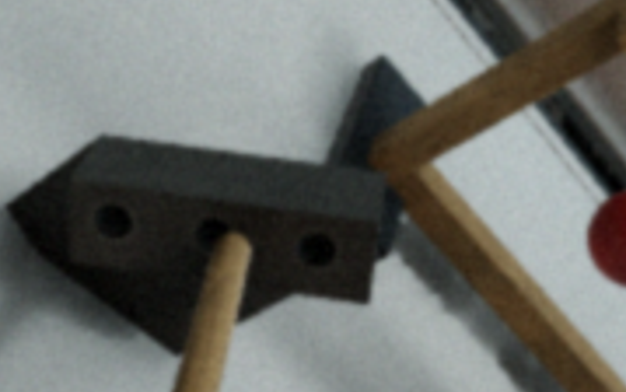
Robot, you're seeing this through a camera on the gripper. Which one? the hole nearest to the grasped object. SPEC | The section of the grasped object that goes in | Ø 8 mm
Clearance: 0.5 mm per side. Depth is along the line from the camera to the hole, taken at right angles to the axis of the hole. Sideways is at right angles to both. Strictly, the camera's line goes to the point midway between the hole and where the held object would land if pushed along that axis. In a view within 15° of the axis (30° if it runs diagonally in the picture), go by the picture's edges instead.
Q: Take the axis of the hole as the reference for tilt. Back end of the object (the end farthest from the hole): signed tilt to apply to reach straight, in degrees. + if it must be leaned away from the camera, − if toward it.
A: 4°

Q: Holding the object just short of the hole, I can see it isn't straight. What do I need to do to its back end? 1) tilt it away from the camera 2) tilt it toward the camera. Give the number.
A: 1

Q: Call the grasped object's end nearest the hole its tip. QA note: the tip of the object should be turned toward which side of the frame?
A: Right

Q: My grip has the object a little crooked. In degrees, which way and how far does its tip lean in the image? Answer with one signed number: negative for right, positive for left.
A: 3°

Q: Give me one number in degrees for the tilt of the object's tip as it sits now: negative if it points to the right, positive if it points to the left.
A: +3°

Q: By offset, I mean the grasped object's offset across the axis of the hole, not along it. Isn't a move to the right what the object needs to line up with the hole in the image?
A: No
